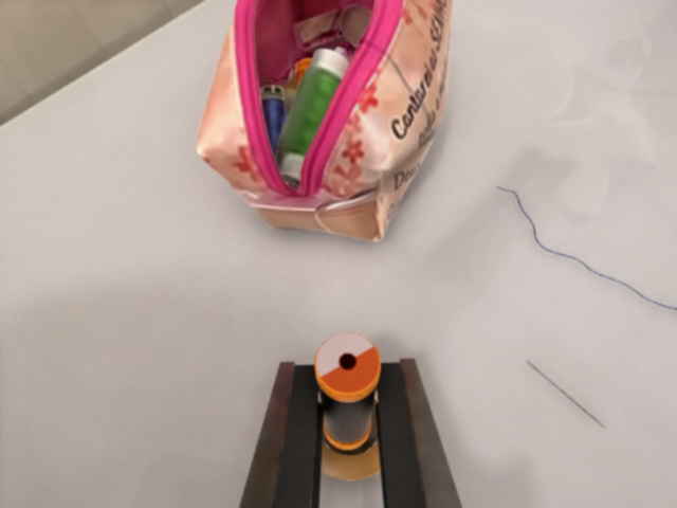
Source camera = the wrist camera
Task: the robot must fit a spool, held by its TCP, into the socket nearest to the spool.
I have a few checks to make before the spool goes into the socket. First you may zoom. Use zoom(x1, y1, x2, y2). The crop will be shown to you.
zoom(230, 310, 420, 500)
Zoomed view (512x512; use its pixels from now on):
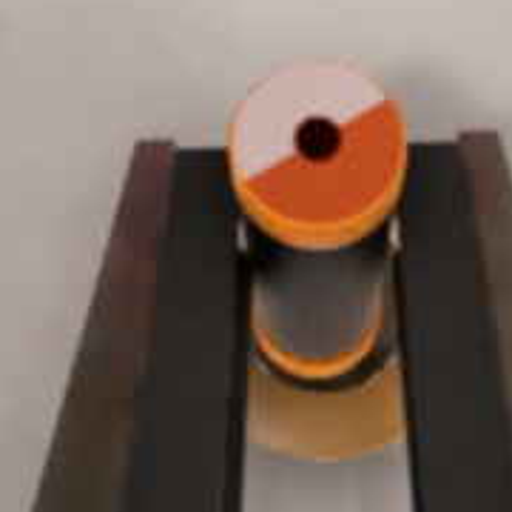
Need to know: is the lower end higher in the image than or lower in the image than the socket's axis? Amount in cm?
0.4 cm lower
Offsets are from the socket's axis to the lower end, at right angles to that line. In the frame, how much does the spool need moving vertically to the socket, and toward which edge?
4 mm, toward the top edge
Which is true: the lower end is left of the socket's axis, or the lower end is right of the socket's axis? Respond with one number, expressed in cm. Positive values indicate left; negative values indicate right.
0.1
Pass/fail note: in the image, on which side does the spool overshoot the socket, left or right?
Left
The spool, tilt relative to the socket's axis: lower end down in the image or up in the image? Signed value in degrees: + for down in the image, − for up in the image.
12.4
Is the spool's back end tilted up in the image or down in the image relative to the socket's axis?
up
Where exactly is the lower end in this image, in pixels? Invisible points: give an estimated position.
(316, 310)
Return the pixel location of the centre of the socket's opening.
(320, 281)
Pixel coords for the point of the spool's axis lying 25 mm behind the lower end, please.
(316, 251)
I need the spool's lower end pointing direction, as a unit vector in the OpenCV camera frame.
[0.01, 0.60, 0.80]
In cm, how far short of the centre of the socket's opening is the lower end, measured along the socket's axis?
Unclear from nearly end-on: about 0 to 1.5 cm. A look from the side would settle it.
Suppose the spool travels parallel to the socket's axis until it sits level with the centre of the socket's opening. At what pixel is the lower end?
(316, 311)
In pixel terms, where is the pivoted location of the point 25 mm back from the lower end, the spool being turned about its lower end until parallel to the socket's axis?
(315, 298)
